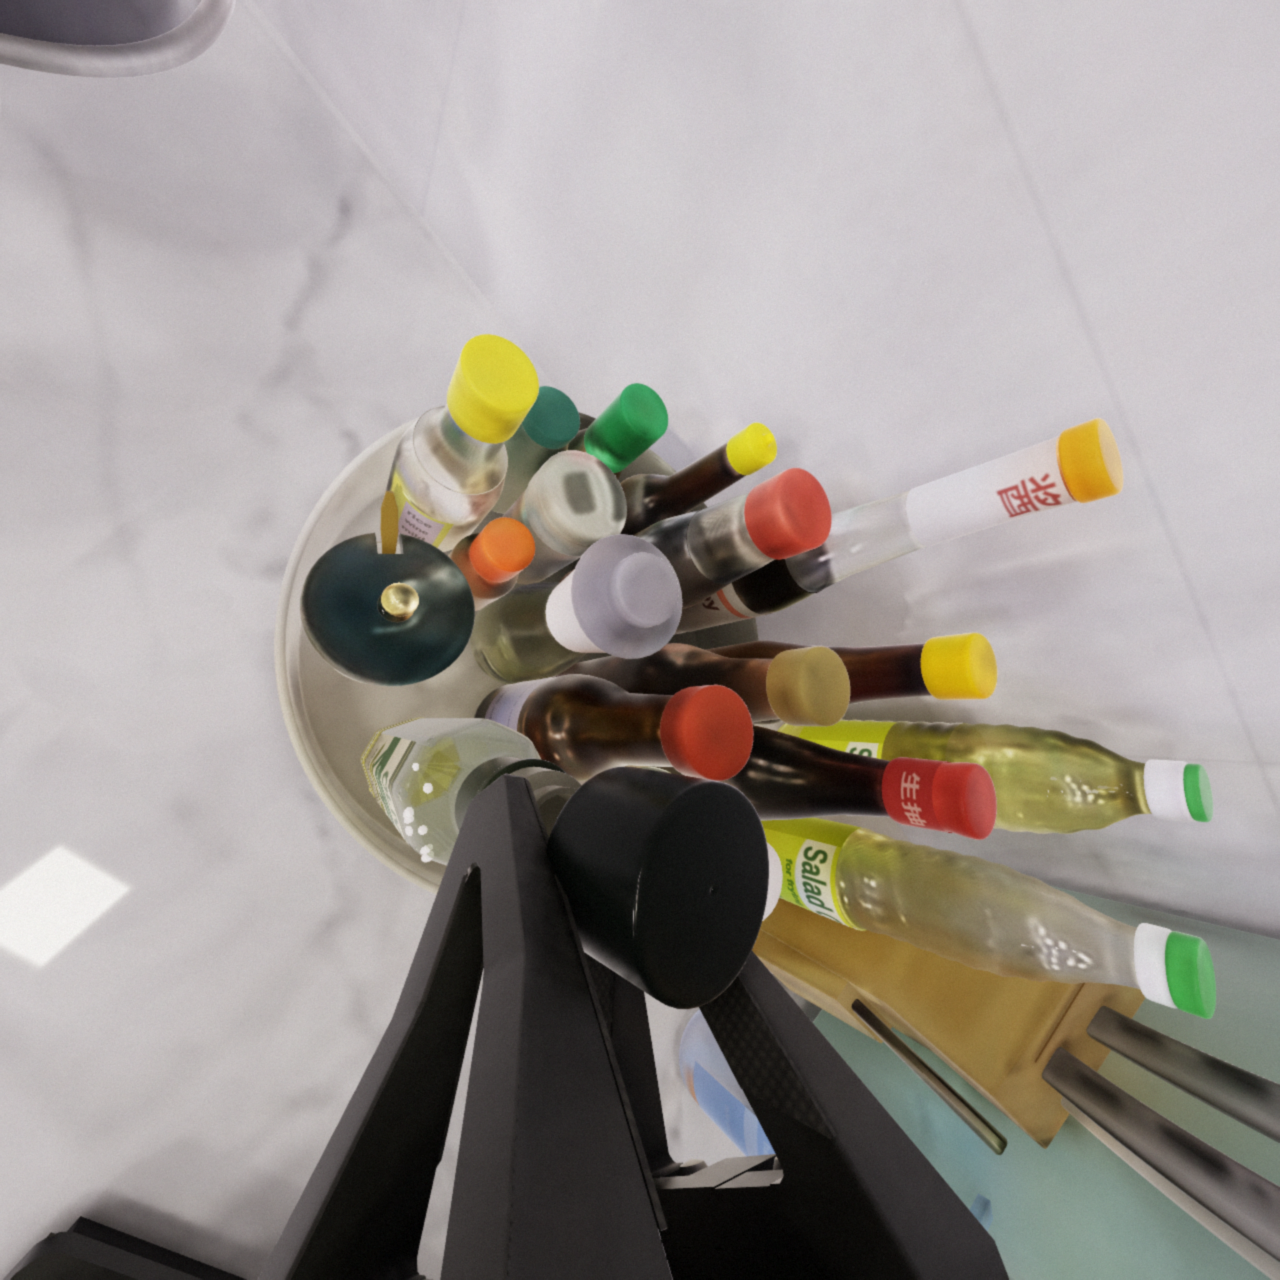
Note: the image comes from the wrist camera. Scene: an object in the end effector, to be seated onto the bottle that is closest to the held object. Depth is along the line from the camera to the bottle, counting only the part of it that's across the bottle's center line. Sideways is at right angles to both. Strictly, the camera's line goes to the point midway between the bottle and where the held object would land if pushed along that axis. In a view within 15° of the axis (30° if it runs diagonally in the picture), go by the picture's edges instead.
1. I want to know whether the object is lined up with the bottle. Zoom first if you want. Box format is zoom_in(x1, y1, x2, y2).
zoom_in(420, 660, 780, 1020)
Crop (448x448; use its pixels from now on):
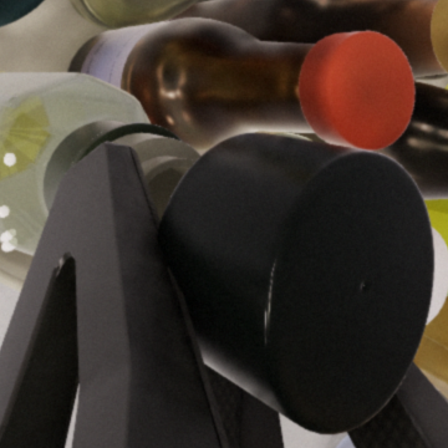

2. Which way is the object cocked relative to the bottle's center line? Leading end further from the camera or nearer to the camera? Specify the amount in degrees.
Nearer, 10 degrees

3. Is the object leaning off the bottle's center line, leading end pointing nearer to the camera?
Yes

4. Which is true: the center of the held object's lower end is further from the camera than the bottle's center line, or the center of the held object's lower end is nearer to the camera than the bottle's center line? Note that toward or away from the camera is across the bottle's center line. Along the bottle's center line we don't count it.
Nearer
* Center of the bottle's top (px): (177, 213)
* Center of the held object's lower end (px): (243, 240)
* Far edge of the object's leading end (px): (308, 273)
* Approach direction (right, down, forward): [-0.54, 0.13, 0.83]
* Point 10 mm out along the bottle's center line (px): (201, 225)
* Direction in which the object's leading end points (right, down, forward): [-0.67, 0.08, 0.73]
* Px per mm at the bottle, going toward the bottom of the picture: 6.1
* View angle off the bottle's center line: 27 degrees
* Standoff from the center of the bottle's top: 2.62 cm
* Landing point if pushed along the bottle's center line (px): (170, 206)
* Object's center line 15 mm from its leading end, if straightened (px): (304, 269)
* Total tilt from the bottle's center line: 10 degrees
